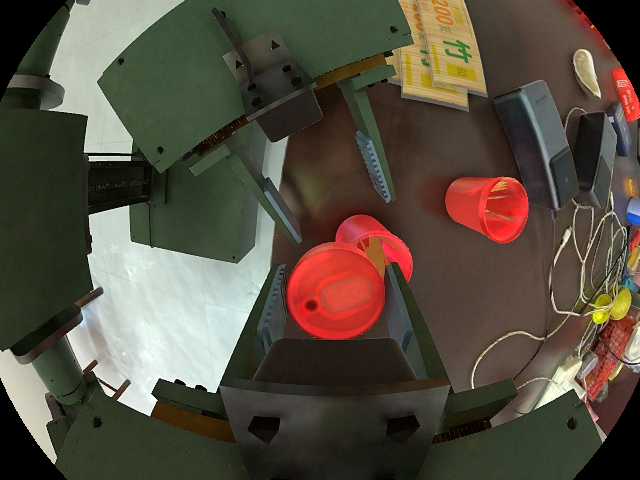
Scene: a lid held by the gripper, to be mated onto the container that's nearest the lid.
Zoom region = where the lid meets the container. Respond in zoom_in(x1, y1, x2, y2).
zoom_in(250, 140, 520, 410)
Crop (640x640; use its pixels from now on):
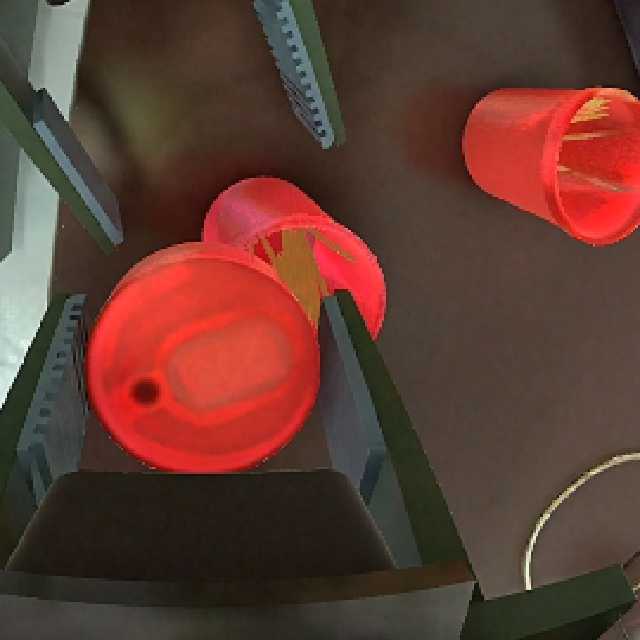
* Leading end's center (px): [201, 344]
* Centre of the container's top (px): [300, 309]
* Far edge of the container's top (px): [317, 385]
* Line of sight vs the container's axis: 25.0°
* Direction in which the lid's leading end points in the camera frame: [0.06, -0.11, 0.99]
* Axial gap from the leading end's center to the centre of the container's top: 8.5 mm
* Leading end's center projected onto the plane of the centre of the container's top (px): [201, 330]
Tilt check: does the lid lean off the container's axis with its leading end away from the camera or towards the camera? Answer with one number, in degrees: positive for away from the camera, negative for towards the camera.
+8.6
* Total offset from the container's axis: 26.5 mm
